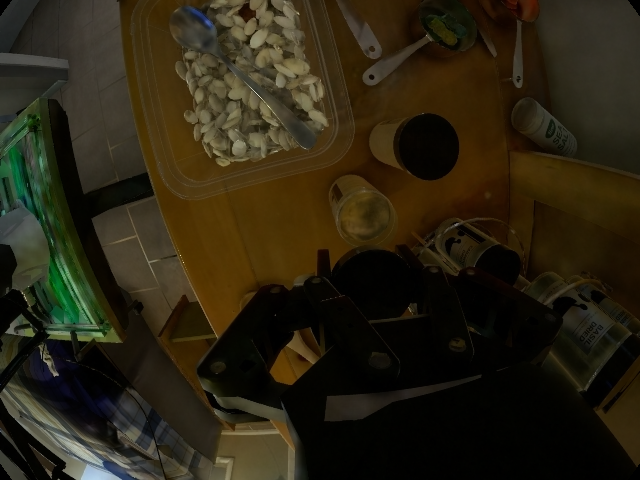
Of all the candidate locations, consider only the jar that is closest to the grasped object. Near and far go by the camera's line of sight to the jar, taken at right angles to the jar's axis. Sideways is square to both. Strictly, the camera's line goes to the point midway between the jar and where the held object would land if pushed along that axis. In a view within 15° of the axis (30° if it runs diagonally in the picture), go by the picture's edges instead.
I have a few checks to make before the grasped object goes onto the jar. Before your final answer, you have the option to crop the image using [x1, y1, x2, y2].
[250, 170, 430, 350]
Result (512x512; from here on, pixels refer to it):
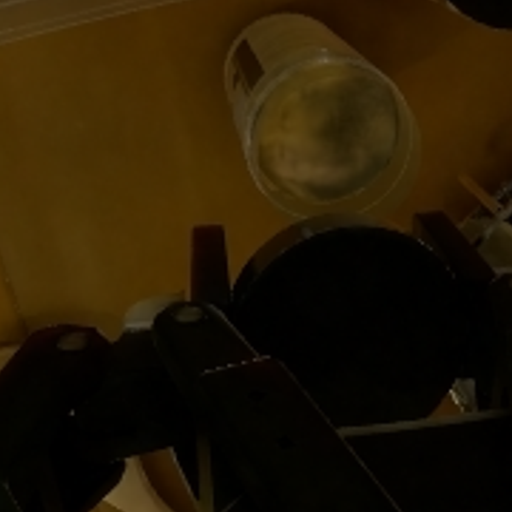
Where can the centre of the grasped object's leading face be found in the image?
(338, 324)
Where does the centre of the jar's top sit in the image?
(341, 158)
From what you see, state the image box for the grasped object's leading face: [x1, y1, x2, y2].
[224, 211, 445, 426]
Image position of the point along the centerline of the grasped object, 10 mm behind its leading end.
(350, 343)
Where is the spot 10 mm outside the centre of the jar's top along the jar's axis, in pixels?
(351, 173)
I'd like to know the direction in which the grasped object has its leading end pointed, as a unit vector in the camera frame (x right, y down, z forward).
[-0.05, -0.19, 0.98]
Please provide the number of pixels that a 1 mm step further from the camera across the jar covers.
4.0
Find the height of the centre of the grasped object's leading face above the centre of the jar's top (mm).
39.7
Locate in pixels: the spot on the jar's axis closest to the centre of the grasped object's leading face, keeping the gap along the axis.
(389, 229)
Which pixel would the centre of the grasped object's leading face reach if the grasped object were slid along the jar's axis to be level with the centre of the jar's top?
(303, 238)
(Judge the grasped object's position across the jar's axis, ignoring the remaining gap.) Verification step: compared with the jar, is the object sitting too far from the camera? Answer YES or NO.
YES
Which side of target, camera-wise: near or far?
Far.
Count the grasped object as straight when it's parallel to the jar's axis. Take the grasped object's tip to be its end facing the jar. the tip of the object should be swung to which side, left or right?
right
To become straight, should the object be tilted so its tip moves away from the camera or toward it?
It should be tilted so its tip moves toward the camera.
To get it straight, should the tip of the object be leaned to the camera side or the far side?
Lean it 10° to the camera side.
